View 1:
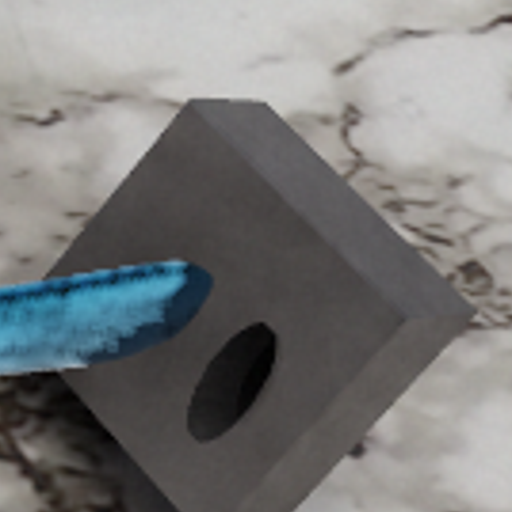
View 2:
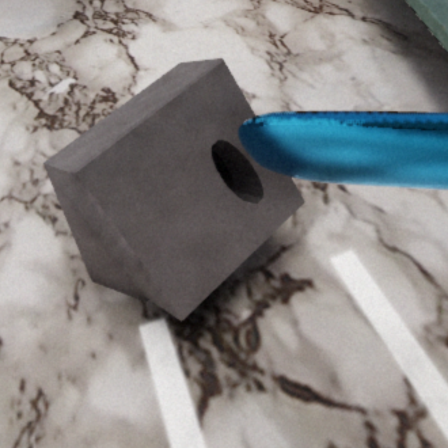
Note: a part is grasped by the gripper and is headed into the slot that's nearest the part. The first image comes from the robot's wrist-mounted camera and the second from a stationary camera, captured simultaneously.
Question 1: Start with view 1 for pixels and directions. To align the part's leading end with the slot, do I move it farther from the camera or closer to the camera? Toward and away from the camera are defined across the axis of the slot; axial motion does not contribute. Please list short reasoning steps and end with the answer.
View 1: leading end at [197, 303], slot at [231, 382]
View 2: leading end at [246, 145], slot at [238, 173]
Let g be the gap along the axis, d the offset away from view 1's camera, and s the offset downward in view 1
s ≈ -8.2 mm
In view 1 it looks 1.9 mm out along the axis: 0.47 g + 0.88 d + 0.03 s = 1.9
In view 2 it looks -4.3 mm across the axis (down is positive): 0.99 d - 0.16 s = -4.3
Solving: g = 15.2 mm, d = -5.7 mm
Answer: Farther
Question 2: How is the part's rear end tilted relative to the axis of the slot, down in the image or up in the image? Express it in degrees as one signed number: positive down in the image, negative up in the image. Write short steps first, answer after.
Leading end at [197, 303]
20 mm back along its center line: [90, 315]
If it were straight, that would be at [88, 313]
The difference has a component of 2.2 px down in the image
At about 11.09 px/mm, that's 2.2 / 11.09 = 0.2 mm
Its rear end leans asin(0.2 / 20) = 1° that way, so its leading end points up in the image
Answer: 1
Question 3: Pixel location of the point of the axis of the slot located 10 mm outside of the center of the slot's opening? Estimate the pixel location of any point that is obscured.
[182, 389]
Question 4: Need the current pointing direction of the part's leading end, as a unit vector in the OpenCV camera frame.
[0.64, 0.03, 0.76]
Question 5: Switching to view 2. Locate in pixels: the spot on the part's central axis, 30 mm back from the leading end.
[396, 161]
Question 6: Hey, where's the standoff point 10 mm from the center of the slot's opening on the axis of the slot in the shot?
[269, 179]
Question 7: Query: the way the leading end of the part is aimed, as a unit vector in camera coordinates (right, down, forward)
[-0.55, -0.06, 0.83]
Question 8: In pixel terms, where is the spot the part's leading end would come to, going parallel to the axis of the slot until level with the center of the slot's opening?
[199, 139]
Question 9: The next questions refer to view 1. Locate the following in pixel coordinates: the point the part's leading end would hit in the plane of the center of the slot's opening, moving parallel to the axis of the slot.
[269, 297]
